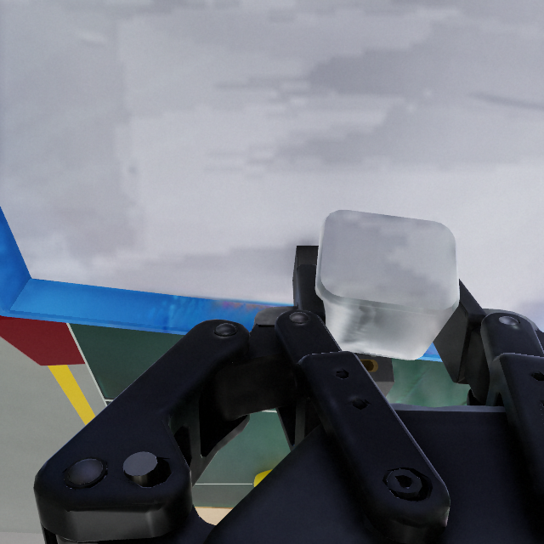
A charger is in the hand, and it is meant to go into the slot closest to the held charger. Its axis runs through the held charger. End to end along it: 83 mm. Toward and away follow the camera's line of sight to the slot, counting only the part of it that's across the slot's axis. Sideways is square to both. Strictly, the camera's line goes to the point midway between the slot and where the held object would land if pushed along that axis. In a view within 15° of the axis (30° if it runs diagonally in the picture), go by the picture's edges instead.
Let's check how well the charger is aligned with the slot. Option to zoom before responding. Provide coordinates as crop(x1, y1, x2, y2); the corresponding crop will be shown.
crop(260, 210, 450, 400)
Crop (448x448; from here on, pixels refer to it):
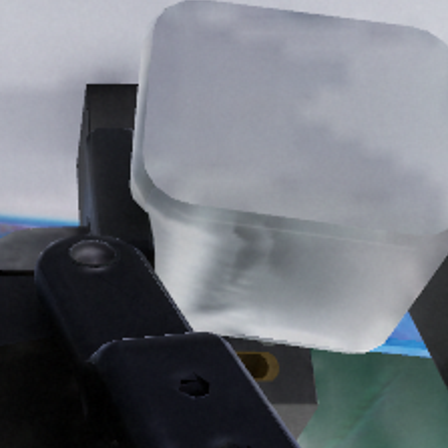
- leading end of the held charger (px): [214, 333]
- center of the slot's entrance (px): [205, 366]
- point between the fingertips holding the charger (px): [259, 187]
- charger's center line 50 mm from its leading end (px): [263, 222]
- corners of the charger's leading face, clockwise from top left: [152, 318], [276, 330], [276, 349], [151, 336]
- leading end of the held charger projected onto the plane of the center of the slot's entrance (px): [201, 366]
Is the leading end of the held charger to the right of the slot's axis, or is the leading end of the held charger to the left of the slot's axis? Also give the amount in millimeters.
left, 0.7 mm
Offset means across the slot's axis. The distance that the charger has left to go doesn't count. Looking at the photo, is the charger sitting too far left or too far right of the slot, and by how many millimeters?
Too far left, 0.7 mm
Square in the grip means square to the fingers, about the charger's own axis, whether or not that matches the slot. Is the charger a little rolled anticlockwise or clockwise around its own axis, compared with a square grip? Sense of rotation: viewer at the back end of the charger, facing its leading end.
clockwise
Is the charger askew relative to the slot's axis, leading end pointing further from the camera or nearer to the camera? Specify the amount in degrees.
further, 6 degrees
